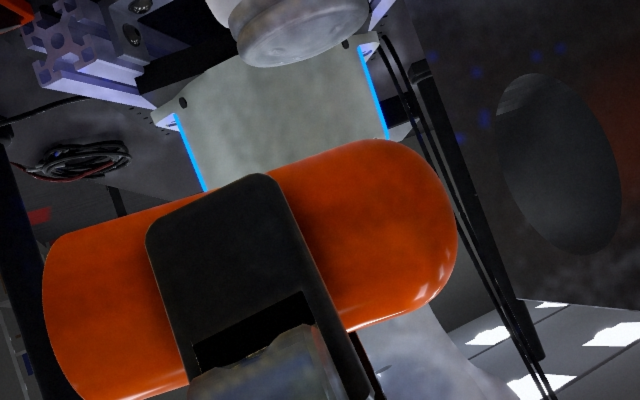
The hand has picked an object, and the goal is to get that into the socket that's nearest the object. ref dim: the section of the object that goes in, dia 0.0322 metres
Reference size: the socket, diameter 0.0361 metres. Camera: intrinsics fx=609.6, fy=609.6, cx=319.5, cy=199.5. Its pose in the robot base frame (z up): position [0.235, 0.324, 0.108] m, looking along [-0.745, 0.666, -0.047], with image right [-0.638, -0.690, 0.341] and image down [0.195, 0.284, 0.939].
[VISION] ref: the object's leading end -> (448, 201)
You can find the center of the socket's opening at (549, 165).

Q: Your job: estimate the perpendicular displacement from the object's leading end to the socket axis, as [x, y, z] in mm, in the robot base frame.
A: [-1.8, 2.4, 0.3]

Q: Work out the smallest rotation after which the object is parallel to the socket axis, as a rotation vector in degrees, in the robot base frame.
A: [1, -1, -16]
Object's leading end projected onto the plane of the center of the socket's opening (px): (558, 161)
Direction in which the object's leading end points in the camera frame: [0.94, -0.33, -0.07]

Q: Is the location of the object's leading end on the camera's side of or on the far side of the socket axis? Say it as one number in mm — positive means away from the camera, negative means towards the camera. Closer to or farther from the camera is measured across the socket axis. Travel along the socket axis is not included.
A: -3

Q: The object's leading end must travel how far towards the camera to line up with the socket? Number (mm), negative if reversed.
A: -3
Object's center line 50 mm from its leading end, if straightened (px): (172, 304)

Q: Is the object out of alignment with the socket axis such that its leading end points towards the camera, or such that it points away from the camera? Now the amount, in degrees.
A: Towards, 15°

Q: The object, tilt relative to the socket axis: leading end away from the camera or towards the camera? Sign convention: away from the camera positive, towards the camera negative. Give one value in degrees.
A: -15
